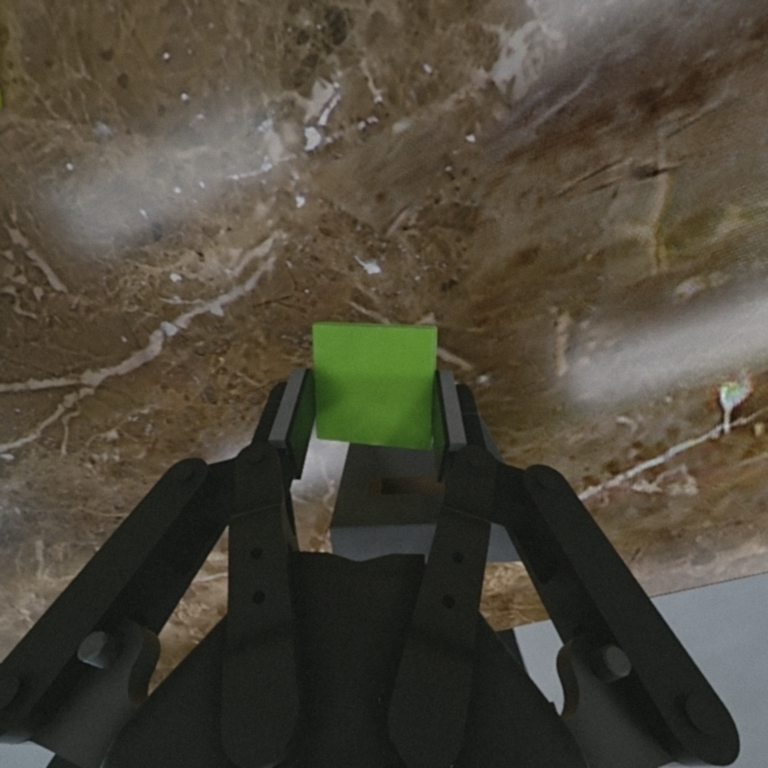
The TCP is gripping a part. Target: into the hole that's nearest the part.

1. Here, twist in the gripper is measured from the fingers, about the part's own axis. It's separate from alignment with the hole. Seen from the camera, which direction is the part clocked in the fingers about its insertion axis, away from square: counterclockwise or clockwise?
clockwise

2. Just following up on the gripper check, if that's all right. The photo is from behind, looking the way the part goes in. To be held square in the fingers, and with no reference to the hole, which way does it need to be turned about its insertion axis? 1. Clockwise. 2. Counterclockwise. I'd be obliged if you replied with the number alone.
2

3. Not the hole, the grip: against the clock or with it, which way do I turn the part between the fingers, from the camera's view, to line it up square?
against

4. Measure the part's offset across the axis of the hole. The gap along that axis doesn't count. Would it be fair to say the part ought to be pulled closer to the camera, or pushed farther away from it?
pushed

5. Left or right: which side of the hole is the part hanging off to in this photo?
left

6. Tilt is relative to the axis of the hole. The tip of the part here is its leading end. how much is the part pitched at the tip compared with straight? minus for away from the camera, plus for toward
+6°

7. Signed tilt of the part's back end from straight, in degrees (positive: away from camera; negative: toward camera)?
+6°

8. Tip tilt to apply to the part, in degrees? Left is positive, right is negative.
-4°

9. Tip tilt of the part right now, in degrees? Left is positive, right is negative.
+4°

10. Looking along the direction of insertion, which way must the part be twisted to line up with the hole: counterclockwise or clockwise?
counterclockwise
